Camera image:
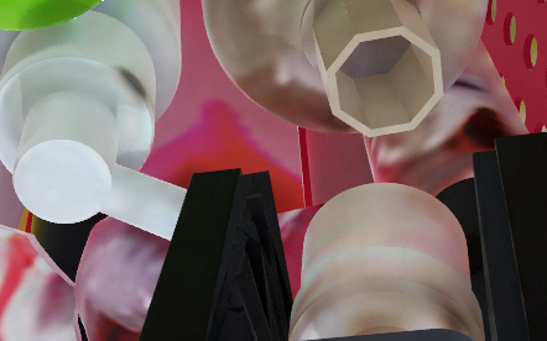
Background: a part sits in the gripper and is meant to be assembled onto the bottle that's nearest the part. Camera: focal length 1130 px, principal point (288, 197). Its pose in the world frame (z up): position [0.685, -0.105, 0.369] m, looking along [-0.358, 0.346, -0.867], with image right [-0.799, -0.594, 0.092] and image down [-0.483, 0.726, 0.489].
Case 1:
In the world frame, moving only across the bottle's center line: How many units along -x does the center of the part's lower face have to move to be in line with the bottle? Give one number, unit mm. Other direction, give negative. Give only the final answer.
-3.5
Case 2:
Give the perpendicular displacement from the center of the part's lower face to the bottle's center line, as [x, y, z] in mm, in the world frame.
[3.5, -13.1, 0.0]
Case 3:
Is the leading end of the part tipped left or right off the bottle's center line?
right
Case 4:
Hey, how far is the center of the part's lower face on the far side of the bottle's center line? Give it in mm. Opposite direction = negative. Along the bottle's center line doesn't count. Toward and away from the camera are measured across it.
+10.1
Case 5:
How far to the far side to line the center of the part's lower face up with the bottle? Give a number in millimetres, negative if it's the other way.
-10.1
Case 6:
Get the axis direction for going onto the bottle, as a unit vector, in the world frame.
[0.00, 0.00, -1.00]
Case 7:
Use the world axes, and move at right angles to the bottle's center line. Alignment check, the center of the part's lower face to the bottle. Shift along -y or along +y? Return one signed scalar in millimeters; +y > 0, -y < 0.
-13.1
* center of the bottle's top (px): (385, 84)
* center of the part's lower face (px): (384, 254)
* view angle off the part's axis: 33°
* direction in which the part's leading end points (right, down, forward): [0.10, -0.49, 0.86]
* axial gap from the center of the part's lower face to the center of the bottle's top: 31.9 mm
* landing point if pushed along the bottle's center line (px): (353, 153)
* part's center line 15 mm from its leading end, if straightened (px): (403, 314)
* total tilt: 11°
